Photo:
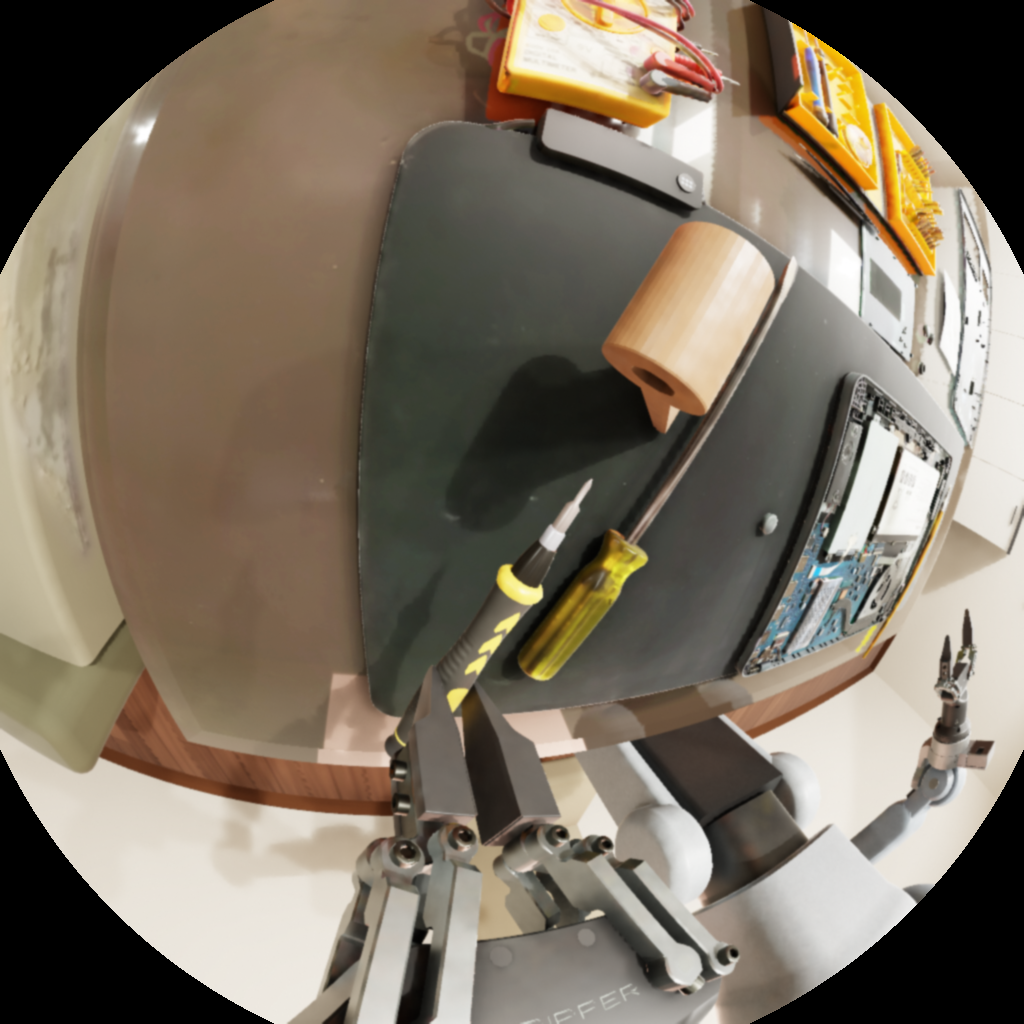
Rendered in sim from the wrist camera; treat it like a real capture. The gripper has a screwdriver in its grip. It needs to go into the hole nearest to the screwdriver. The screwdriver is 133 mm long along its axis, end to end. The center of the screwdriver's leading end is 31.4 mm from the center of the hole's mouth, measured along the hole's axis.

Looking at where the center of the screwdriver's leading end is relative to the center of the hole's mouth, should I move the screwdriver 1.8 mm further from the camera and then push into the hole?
Yes. It's already straight, so go ahead.
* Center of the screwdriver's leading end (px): [591, 478]
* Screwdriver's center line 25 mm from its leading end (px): [541, 554]
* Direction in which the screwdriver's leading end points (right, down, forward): [0.52, -0.81, -0.26]
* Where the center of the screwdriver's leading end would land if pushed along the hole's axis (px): [654, 380]
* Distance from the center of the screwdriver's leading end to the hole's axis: 1.8 mm
